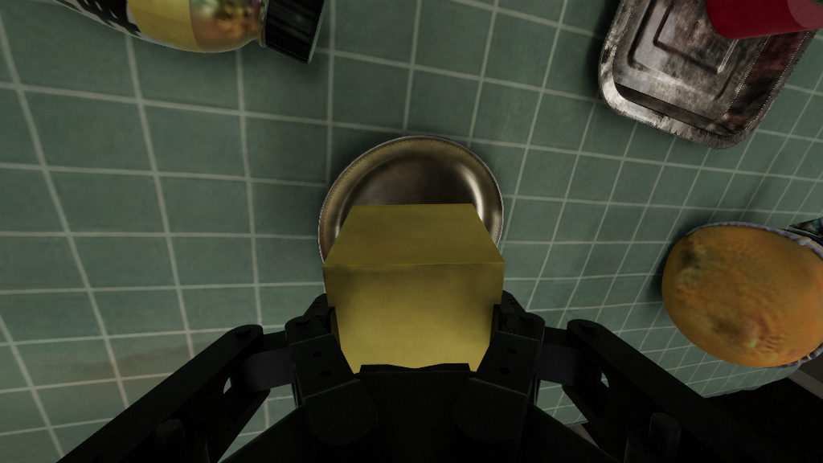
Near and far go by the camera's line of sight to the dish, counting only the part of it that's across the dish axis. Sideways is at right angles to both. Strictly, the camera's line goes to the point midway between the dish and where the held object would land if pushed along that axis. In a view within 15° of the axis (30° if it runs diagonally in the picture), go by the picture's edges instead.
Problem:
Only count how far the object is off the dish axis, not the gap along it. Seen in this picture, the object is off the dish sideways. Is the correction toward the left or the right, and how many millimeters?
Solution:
Toward the right, 10.2 mm
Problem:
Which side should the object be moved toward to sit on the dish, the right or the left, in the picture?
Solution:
right
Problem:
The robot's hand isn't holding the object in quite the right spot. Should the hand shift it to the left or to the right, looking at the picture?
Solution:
It should shift it to the right.
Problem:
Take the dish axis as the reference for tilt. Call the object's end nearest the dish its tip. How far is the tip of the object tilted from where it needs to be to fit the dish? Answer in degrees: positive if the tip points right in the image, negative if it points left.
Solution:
+13.0°
